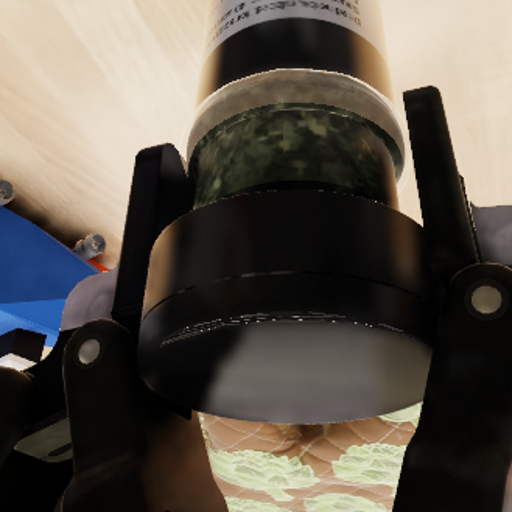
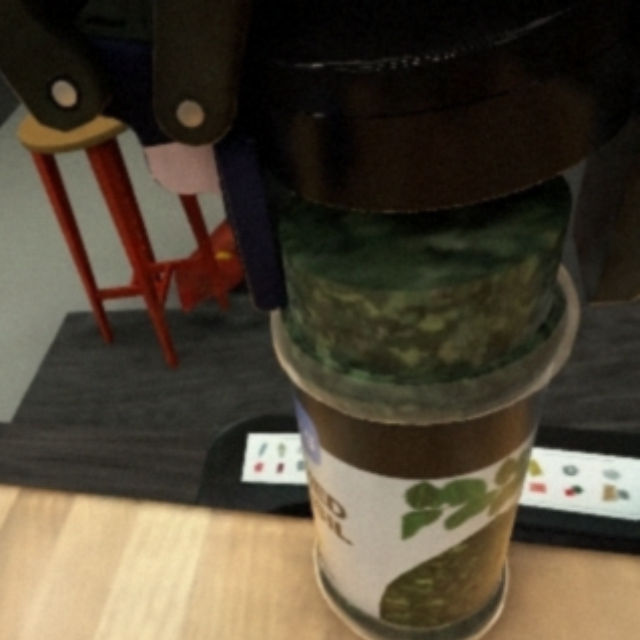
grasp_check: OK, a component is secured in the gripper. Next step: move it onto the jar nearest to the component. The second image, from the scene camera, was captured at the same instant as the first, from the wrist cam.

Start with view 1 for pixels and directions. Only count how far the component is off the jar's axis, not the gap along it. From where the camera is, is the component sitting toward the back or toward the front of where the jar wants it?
front

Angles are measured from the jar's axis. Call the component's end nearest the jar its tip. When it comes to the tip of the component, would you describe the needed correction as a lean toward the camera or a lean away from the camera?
Away

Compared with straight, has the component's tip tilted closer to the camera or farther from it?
Closer to the camera.

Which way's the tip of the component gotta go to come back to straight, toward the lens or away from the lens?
Away
